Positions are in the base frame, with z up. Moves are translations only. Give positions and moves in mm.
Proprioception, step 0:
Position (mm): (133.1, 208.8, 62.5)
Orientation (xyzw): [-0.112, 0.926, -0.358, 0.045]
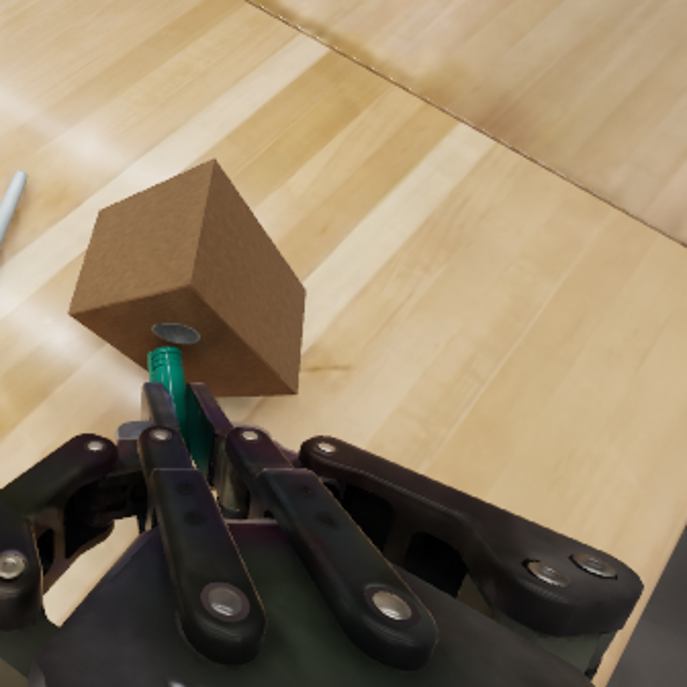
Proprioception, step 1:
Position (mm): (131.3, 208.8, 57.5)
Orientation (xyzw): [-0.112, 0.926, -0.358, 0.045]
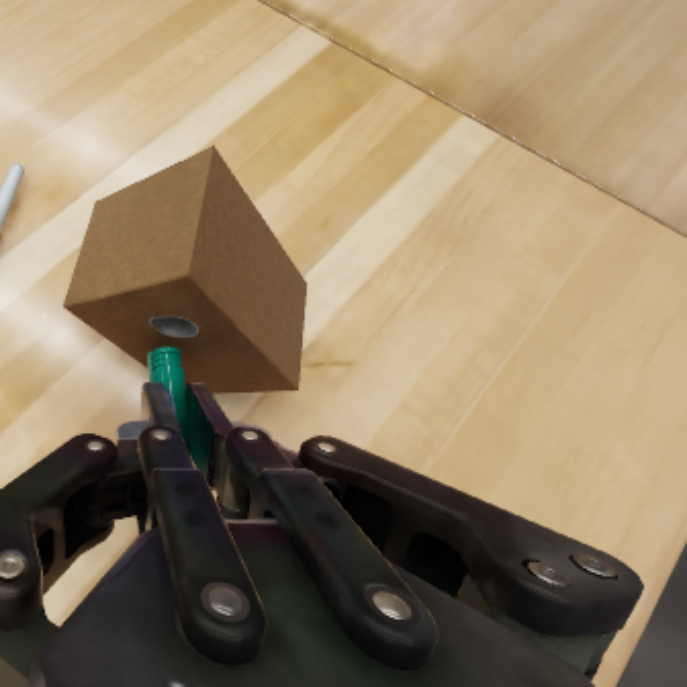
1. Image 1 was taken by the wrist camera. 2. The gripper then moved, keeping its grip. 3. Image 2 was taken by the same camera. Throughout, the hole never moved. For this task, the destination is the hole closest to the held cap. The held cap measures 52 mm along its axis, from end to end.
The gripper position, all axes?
(131.3, 208.8, 57.5)
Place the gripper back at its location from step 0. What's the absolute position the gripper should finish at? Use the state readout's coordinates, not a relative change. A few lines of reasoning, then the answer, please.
Now at (131.3, 208.8, 57.5)
Move by (1.8, 0.0, 5.0)
x: 131.3 + 1.8 = 133.1
y: 208.8 + 0.0 = 208.8
z: 57.5 + 5.0 = 62.5
=> (133.1, 208.8, 62.5)
